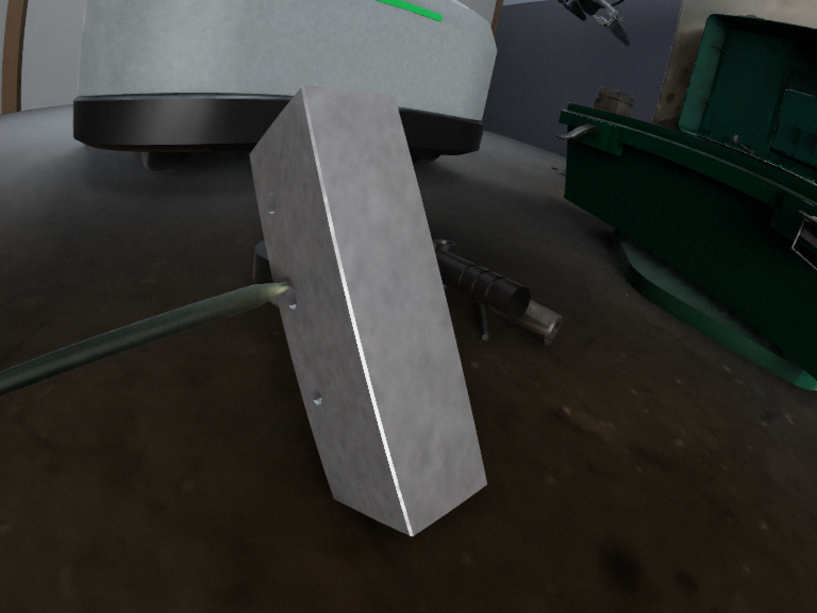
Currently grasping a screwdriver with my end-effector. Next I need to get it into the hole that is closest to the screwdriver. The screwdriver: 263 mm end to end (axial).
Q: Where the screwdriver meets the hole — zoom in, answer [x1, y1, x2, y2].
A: [190, 170, 360, 340]
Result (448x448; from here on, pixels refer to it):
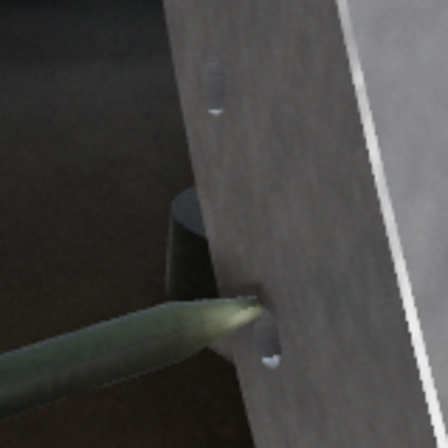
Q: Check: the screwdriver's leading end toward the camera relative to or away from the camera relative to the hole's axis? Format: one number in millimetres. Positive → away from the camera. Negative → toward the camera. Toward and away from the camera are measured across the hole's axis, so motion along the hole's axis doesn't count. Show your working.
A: Leading end at (257, 306), hole at (266, 337)
Gap along the axis ≈ 2.8 mm
Pushed straight in, it lands at (282, 301)
Its miss has a component of 21.7 px toward the camera
Scale that way ≈ 3.99 px/mm
Offset = 21.7 / 3.99 = 5.4 mm
So: -5.4
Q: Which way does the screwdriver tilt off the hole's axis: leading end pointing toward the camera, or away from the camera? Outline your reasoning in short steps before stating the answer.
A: If it were straight, the screwdriver would be seen about 66° from end-on
It's seen about 74° from end-on
Its back end leans 74 - 66 = 8° away from the camera, so its leading end points toward the camera
So: Toward
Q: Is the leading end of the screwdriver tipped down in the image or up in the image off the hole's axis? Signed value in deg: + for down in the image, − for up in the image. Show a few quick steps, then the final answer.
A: Leading end at (257, 306)
20 mm back along its center line: (67, 365)
If it were straight, that would be at (68, 345)
The difference has a component of 19.7 px down in the image
At about 10.74 px/mm, that's 19.7 / 10.74 = 1.8 mm
Its back end leans asin(1.8 / 20) = 5° that way, so its leading end points up in the image
So: -5
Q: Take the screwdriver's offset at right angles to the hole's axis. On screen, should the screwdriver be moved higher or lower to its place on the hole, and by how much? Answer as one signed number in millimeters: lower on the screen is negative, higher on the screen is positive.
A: -3.3 mm
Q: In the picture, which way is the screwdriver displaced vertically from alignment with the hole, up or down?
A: Up
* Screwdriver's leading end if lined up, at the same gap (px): (243, 342)
